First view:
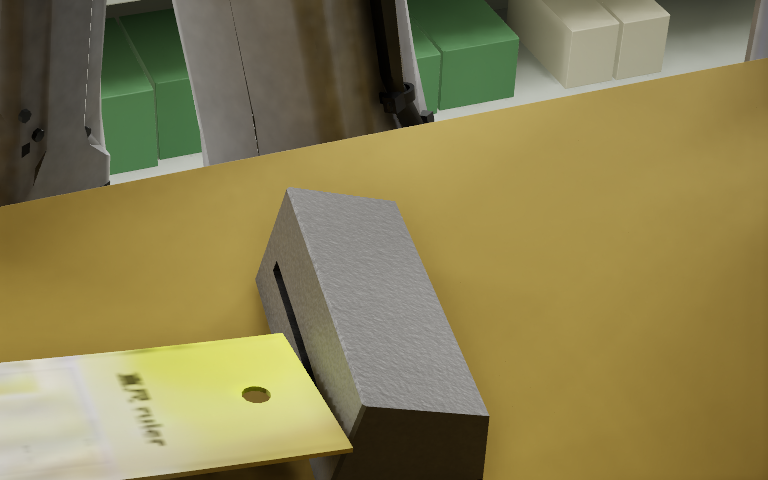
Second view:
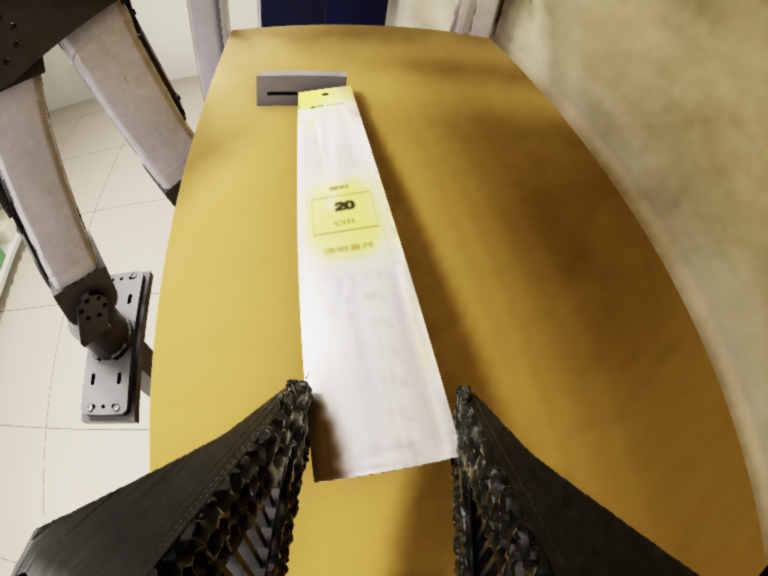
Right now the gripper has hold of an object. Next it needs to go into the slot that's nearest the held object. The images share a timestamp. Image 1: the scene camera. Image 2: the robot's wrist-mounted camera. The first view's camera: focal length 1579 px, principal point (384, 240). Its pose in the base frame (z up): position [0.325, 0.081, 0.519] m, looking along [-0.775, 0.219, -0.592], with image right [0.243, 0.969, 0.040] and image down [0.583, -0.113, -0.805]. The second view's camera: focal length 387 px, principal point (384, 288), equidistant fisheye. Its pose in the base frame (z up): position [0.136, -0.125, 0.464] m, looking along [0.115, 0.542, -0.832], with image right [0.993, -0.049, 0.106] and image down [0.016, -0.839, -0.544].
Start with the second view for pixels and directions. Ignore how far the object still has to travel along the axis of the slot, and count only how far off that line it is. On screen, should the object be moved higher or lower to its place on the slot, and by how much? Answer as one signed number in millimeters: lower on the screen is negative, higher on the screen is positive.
-2 mm

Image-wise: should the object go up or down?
Down

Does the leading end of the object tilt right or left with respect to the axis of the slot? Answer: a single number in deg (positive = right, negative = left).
-5.2

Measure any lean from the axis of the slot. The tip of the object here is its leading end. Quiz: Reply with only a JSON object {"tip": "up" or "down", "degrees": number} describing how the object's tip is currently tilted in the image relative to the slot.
{"tip": "up", "degrees": 8.4}

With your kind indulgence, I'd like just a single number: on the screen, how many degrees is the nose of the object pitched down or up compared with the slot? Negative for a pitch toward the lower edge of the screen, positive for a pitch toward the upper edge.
+8.4°

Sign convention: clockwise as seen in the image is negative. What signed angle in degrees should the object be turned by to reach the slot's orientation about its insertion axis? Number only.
-8.8
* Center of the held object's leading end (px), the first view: (315, 389)
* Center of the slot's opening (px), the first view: (294, 326)
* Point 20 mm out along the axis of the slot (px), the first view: (193, 316)
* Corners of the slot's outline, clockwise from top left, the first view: (276, 259), (318, 388), (313, 400), (272, 270)
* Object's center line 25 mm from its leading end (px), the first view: (179, 403)
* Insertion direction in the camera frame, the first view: [0.92, 0.11, 0.38]
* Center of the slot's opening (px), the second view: (293, 93)
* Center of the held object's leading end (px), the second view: (324, 89)
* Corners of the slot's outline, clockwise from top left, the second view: (267, 91), (320, 91), (319, 95), (267, 95)
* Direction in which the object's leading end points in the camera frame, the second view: [-0.17, -0.75, 0.64]
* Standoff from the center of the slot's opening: 2 mm
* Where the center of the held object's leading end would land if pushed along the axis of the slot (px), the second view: (324, 88)
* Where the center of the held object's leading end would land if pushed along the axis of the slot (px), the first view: (326, 390)
